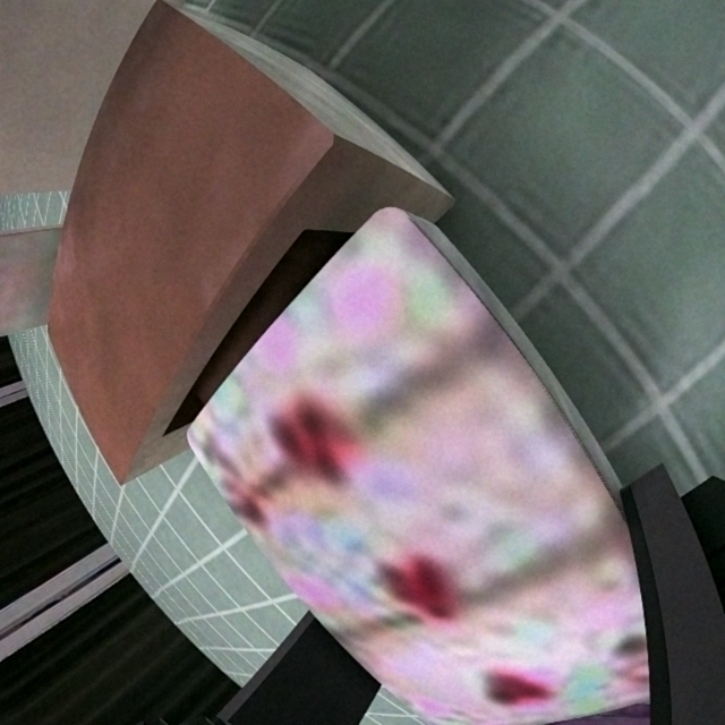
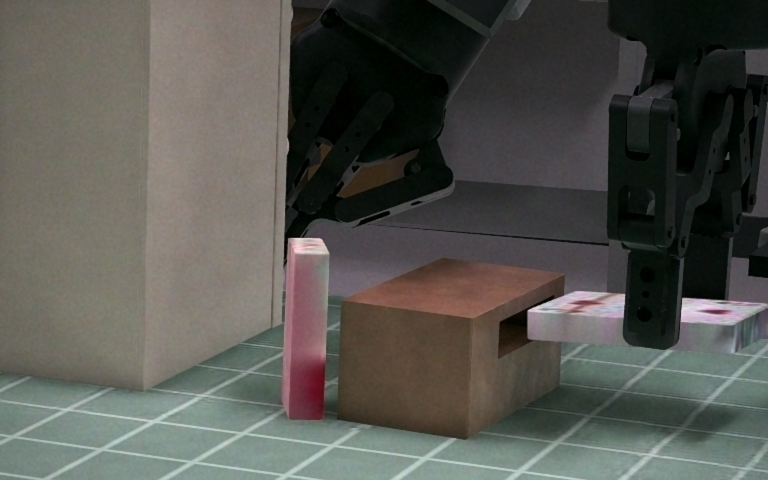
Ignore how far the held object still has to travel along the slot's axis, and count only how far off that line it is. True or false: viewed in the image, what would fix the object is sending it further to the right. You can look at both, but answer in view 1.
False
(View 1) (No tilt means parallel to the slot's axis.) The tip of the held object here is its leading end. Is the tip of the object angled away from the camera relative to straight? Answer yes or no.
yes
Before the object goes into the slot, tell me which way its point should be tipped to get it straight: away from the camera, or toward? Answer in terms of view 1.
Toward
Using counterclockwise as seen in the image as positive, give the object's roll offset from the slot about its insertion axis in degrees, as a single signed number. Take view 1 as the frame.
-2
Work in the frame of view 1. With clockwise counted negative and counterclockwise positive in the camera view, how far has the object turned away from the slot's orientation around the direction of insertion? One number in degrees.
-2°
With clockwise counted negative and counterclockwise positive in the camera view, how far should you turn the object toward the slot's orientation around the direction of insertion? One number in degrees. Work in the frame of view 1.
+2°
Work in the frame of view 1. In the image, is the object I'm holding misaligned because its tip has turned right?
Yes
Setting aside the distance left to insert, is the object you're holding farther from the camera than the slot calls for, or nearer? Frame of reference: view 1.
Nearer
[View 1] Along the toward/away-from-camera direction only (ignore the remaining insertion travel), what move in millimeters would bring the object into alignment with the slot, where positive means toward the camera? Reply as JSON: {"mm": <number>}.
{"mm": -11.1}
